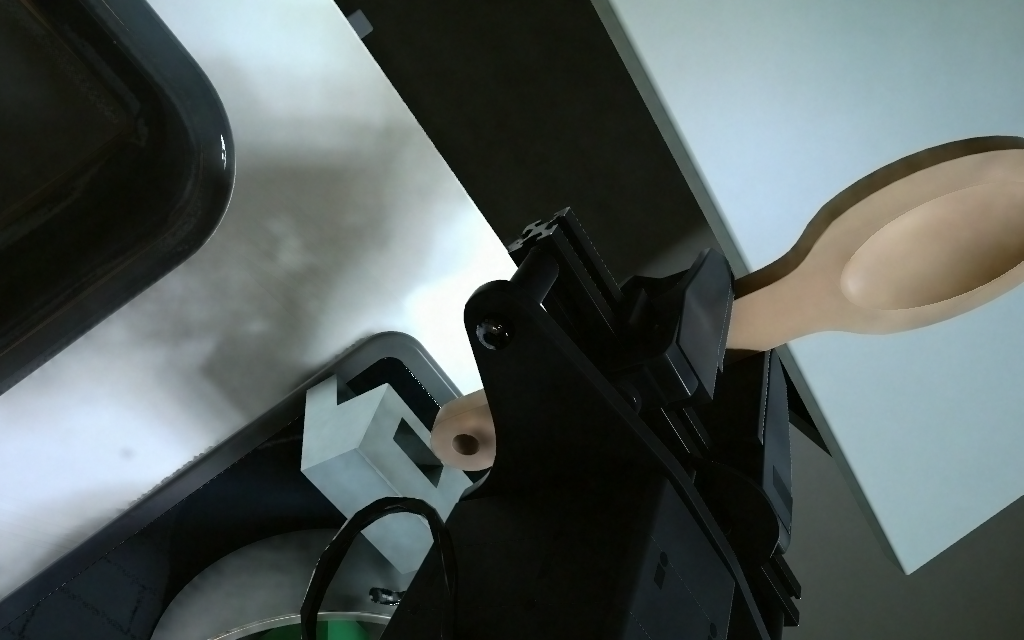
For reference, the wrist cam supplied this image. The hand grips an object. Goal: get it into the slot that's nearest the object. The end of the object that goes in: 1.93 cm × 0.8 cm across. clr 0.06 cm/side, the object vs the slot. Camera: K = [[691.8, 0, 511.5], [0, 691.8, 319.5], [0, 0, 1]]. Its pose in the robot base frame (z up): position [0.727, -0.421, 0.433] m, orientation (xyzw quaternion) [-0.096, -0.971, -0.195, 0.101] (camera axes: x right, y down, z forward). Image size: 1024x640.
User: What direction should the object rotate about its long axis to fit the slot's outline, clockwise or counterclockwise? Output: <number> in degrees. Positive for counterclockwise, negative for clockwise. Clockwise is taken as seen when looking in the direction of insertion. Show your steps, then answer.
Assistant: Across its leading end, its midline runs from [428, 433] to [451, 459]
Matched to the slot, that would run from [428, 433] to [451, 459]
So it's rolled about 0°
Answer: 0
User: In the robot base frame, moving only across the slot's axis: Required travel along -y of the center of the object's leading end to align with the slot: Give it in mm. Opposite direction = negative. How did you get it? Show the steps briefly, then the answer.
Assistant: Move toward the bottom of the picture ≈ -0.5 mm, along [-0.12, 0.84, 0.53]
Move to the far side ≈ 2.1 mm, along [-0.55, 0.39, -0.74]
y: -0.5 × 0.84 + 2.1 × 0.39 = 0.4 mm
Answer: -0.4
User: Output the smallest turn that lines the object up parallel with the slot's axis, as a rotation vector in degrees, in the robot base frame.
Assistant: [-1, 1, 0]
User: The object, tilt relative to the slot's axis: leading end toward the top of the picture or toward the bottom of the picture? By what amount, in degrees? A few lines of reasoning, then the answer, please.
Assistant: Leading end at [440, 446]
50 mm back along its center line: [600, 379]
If it were straight, that would be at [601, 382]
The difference has a component of 3.4 px toward the top of the picture
At about 4.11 px/mm, that's 3.4 / 4.11 = 0.8 mm
Its rear end leans asin(0.8 / 50) = 1° that way, so its leading end points toward the bottom of the picture
Answer: down, 1 degree
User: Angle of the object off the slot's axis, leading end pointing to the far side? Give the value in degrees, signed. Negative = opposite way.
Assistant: 0
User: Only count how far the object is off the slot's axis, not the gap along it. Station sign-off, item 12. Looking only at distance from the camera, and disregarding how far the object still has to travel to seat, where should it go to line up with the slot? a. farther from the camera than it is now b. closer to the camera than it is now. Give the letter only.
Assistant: a
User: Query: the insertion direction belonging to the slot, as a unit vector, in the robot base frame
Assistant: [0.83, 0.38, -0.41]
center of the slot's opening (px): [419, 452]
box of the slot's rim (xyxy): [392, 416, 444, 488]
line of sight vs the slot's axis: 56 degrees
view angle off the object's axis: 58 degrees
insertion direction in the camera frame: [-0.83, 0.39, 0.40]
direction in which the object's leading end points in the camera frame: [-0.83, 0.40, 0.39]
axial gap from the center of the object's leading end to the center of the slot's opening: 8.5 mm
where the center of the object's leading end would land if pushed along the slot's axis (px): [415, 456]
